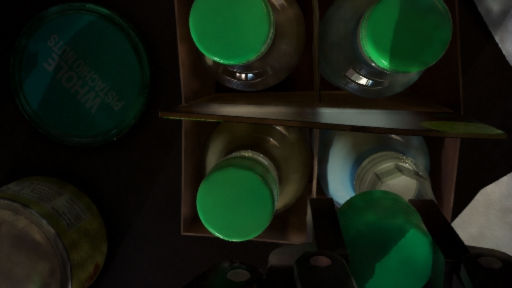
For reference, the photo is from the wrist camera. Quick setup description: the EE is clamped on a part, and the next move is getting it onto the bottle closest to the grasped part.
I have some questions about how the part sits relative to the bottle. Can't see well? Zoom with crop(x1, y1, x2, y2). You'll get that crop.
crop(230, 38, 480, 288)
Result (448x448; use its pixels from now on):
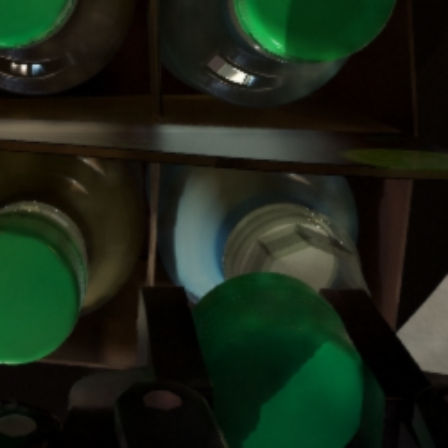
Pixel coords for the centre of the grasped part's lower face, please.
(259, 343)
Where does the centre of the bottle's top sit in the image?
(310, 296)
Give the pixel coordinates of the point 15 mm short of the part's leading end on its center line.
(277, 390)
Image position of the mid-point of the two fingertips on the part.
(246, 340)
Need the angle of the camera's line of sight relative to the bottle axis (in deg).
18°
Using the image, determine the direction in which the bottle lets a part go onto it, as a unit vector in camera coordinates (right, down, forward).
[0.07, -0.14, 0.99]
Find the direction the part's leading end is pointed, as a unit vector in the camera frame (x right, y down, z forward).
[0.02, -0.31, 0.95]
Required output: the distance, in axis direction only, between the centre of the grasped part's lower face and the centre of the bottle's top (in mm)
16.0 mm
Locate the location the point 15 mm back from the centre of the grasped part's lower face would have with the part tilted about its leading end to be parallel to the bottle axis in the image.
(273, 373)
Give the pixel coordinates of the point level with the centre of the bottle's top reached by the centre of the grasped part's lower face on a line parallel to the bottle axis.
(246, 317)
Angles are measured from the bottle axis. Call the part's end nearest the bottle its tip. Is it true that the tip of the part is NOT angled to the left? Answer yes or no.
no
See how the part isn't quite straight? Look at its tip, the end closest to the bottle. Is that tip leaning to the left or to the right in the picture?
Left
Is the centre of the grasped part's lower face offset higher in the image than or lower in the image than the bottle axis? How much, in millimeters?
lower, 3.9 mm
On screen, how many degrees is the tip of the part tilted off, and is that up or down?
10°, up
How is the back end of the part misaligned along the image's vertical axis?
Tilted down
